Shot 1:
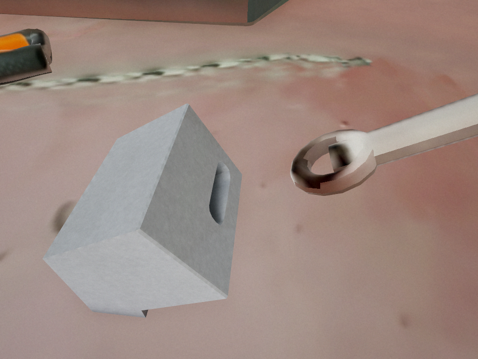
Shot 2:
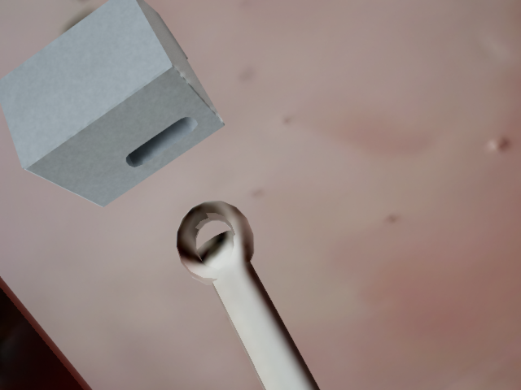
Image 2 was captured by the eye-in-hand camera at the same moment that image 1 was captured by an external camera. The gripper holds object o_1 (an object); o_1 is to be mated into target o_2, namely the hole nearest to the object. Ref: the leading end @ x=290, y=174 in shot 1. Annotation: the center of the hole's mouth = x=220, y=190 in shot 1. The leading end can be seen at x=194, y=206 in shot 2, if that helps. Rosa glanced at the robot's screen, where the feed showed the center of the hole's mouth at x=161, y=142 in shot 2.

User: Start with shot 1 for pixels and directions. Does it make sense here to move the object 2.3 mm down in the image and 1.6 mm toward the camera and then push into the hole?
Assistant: No. That move goes the wrong way. Move the object 2.3 mm up in the image and 1.6 mm toward the camera. Then push it straight in.
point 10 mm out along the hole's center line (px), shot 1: x=243, y=183
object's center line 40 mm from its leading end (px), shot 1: x=416, y=134
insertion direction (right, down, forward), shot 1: [-0.86, 0.29, 0.41]
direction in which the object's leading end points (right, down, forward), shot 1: [-0.87, 0.29, 0.40]
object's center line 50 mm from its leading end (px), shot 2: x=263, y=338
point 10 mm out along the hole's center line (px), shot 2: x=172, y=163
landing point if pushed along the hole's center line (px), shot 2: x=164, y=145
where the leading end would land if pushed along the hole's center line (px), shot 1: x=224, y=195
